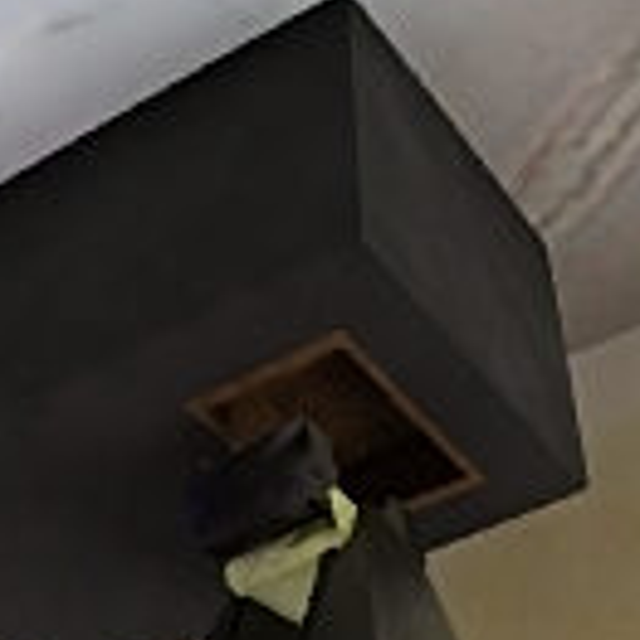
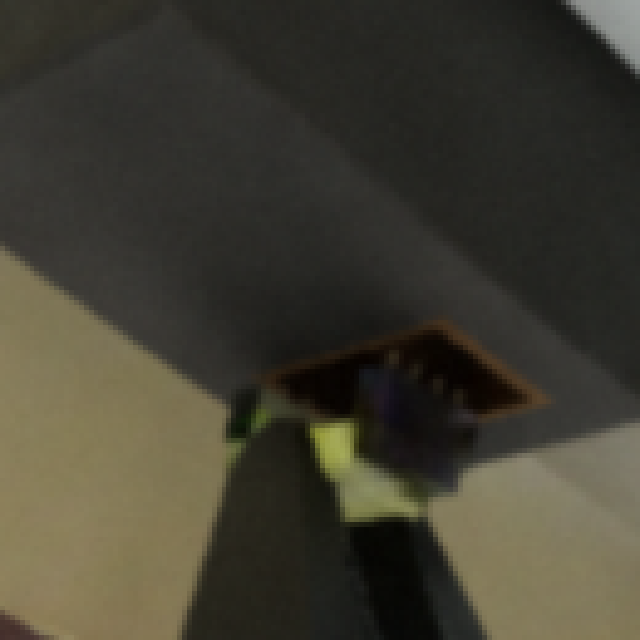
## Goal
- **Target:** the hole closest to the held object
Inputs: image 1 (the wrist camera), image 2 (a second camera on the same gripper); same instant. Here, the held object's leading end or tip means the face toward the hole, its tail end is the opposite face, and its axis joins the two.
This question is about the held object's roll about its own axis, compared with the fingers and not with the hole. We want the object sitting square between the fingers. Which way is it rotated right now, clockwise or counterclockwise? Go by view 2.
Right now it's rotated clockwise, by 5.4°.
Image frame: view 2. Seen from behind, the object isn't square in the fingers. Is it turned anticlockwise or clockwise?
clockwise
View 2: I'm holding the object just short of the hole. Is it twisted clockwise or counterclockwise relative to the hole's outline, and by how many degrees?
Clockwise, 2.5 degrees.
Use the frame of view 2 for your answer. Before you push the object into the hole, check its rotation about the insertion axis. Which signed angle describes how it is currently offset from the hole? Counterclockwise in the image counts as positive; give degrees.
-2.5°
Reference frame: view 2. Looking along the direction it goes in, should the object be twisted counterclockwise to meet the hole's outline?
Yes.
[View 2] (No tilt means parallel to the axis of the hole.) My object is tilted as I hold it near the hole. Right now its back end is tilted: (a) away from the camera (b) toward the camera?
a
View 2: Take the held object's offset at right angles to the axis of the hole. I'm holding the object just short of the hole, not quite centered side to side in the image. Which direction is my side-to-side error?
Leftward.
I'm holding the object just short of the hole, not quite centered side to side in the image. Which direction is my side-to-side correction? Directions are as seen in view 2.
Rightward.
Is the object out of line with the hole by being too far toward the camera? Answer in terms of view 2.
Yes
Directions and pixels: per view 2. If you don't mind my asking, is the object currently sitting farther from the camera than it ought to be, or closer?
closer
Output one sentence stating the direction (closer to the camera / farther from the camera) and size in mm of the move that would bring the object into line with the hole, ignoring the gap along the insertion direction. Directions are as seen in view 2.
Move it 2.3 mm farther from the camera.
